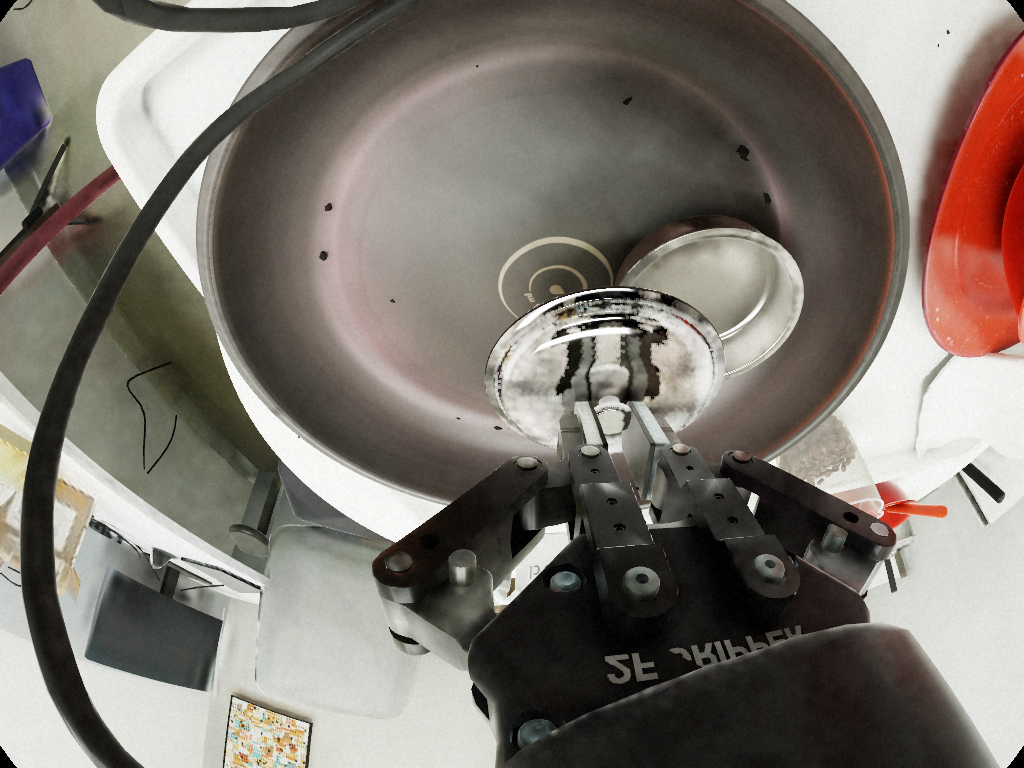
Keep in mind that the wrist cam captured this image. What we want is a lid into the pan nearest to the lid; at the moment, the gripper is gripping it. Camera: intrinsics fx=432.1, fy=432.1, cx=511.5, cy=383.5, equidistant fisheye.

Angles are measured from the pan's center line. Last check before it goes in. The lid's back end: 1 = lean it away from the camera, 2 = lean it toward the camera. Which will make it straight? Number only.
1
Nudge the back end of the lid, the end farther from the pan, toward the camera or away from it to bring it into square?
Away from it
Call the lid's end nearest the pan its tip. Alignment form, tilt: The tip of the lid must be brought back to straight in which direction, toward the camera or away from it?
The tip must be brought back 2.1° toward the camera.
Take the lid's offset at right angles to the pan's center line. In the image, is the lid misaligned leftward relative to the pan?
No
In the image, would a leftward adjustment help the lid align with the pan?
Yes
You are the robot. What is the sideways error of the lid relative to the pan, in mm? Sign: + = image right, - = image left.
+19.1 mm
